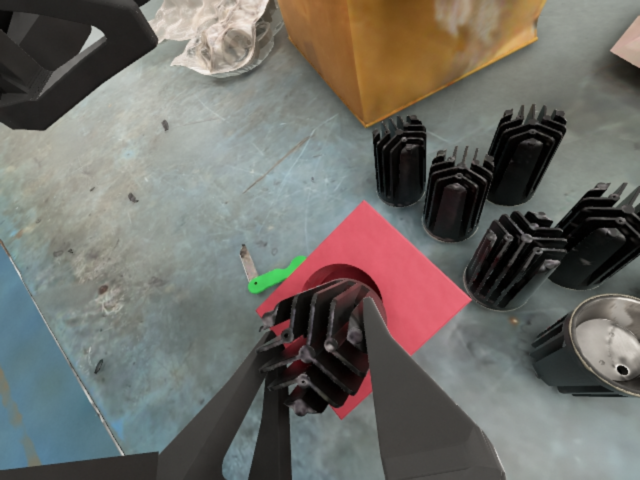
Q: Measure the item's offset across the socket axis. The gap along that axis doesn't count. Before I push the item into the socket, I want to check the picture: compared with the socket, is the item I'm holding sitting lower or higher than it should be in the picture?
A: lower
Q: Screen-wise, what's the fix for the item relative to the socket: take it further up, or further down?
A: Take it further up on the screen.
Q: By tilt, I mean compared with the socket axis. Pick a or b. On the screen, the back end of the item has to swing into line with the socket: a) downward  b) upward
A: b
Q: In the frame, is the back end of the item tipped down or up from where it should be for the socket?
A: down
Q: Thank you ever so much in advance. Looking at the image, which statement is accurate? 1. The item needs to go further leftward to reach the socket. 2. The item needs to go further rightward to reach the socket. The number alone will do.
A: 1
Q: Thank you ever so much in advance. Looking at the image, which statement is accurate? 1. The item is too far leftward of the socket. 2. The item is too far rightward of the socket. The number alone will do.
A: 2
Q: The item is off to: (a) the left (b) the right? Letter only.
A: b
